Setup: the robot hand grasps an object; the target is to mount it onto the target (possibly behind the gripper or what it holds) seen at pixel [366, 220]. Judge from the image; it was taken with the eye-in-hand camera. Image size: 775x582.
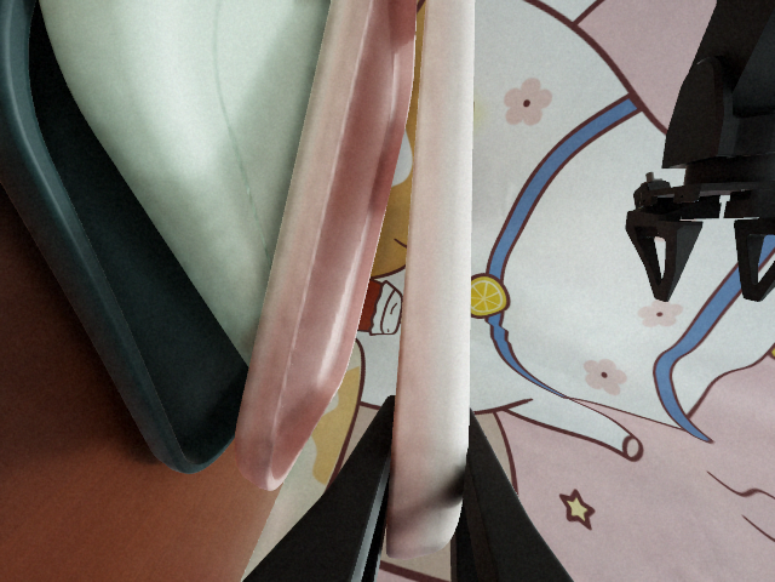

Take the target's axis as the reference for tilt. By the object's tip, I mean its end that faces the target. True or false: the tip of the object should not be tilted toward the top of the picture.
False
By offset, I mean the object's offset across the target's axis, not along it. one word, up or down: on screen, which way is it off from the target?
up
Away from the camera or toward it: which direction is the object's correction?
Away from the camera.
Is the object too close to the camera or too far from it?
Too close
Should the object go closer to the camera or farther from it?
Farther
